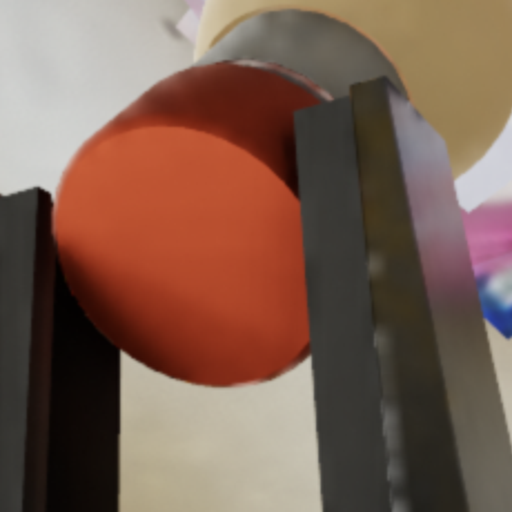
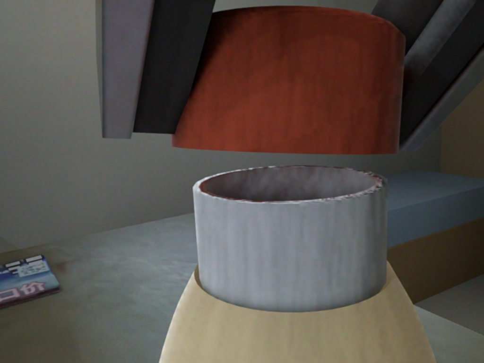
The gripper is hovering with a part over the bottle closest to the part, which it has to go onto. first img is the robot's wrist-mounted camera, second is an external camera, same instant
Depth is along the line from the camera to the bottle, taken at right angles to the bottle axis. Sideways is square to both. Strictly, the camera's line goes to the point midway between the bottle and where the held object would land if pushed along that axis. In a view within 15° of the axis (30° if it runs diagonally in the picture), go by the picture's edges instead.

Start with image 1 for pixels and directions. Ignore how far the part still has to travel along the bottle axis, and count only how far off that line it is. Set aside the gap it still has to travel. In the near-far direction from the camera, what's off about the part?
It's too far from the camera.

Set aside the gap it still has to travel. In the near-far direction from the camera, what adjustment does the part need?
Move it nearer the camera.

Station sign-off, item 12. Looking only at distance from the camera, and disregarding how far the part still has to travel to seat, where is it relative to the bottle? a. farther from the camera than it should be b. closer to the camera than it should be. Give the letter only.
a

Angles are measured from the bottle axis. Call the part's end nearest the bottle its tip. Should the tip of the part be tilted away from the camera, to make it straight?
No

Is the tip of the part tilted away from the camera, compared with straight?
Yes

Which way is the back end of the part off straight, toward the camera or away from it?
Toward the camera, by 6°.
